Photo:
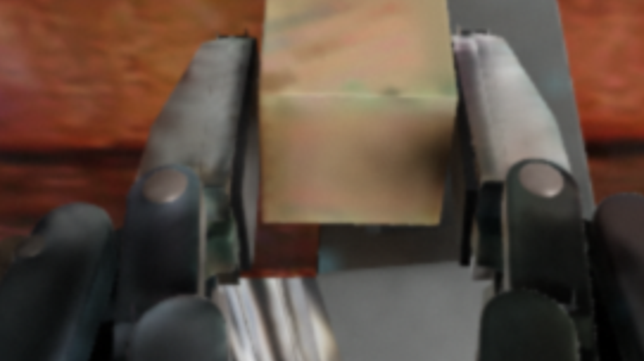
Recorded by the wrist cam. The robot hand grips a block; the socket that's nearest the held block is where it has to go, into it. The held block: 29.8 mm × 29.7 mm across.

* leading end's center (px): (350, 158)
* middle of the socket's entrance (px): (451, 158)
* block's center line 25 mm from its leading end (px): (355, 53)
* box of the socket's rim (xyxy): [365, 91, 547, 233]
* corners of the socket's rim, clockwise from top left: (369, 107), (529, 91), (547, 218), (365, 233)
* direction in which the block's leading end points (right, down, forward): [-0.05, 0.74, 0.67]
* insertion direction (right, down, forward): [0.16, 0.75, 0.65]

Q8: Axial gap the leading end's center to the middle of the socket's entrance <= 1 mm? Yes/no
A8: no
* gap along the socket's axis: 10.1 mm
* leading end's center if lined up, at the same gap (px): (445, 120)
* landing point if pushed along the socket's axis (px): (359, 196)

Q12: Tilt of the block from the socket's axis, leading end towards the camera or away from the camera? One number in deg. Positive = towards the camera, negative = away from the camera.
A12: -2.4

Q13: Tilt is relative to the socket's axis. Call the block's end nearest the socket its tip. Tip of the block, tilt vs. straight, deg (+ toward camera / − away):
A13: -2.4°

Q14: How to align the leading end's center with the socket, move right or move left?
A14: right

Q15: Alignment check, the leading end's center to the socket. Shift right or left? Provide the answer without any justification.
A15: right

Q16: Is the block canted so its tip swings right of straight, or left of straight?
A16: Left

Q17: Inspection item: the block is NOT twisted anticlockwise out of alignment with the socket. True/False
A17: False

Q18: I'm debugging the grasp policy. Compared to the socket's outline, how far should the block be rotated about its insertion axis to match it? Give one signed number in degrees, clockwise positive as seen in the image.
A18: 2.3°

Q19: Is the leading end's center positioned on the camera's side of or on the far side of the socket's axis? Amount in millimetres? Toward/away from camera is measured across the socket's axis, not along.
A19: camera's side, 4.5 mm

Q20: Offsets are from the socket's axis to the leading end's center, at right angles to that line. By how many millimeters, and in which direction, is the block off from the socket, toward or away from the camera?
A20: 4.5 mm toward the camera
